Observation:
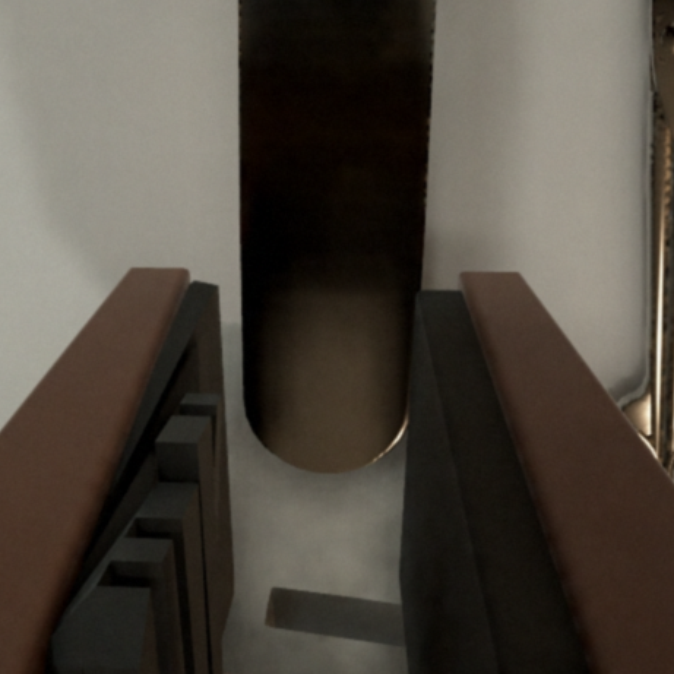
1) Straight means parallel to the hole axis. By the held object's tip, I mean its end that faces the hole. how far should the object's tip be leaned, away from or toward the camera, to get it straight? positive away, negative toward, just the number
+24°
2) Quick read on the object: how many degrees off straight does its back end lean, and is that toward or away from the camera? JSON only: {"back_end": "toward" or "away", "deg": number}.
{"back_end": "away", "deg": 24}
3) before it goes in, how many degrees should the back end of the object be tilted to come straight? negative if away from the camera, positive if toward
+24°
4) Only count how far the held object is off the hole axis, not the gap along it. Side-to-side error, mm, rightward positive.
-2.2 mm
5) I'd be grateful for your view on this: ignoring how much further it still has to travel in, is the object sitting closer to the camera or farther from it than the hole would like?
farther
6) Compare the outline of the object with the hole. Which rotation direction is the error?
Counterclockwise
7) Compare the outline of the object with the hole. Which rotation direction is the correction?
Clockwise
